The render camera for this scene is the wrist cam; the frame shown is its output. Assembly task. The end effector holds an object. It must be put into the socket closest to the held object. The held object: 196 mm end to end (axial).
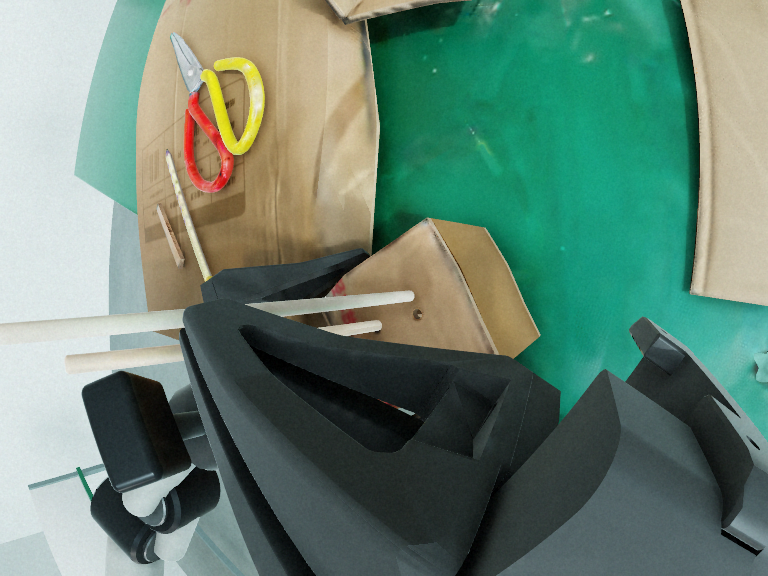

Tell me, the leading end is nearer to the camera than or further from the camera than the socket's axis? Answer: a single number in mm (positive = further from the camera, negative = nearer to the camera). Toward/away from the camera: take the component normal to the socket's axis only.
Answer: 0.7

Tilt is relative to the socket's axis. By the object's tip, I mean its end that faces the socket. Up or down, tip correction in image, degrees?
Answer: Up 3°

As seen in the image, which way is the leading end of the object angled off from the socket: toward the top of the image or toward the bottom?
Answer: bottom

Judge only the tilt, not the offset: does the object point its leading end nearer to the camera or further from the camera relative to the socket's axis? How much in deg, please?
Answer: Nearer, 3 degrees

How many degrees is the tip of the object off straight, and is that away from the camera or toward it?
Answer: 3°, toward the camera
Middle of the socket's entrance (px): (417, 314)
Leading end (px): (410, 295)
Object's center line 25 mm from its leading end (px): (375, 299)
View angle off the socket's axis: 30 degrees
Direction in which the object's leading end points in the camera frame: [0.60, -0.04, 0.80]

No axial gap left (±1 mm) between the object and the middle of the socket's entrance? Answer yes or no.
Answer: Yes
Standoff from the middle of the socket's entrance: 0.6 mm
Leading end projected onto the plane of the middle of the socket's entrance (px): (411, 295)
